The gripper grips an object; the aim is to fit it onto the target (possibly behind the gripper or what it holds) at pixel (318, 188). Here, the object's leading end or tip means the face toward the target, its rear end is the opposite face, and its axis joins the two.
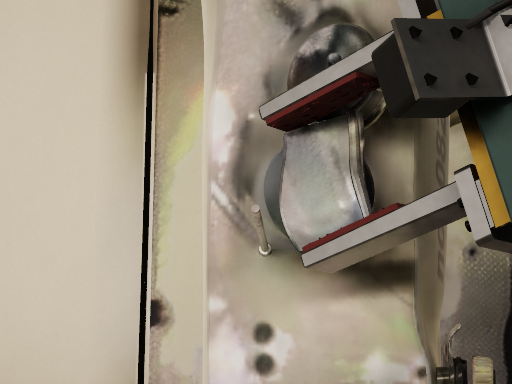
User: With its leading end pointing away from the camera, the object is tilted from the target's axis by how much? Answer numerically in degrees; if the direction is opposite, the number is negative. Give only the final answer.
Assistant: -0.3
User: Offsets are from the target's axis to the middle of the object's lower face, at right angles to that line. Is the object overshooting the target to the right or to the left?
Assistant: right
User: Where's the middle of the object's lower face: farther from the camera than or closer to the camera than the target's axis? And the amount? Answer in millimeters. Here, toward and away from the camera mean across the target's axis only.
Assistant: 0.0 mm
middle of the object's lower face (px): [323, 184]
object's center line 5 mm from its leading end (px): [322, 179]
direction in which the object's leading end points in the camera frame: [0.06, 0.32, 0.95]
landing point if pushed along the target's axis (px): [323, 188]
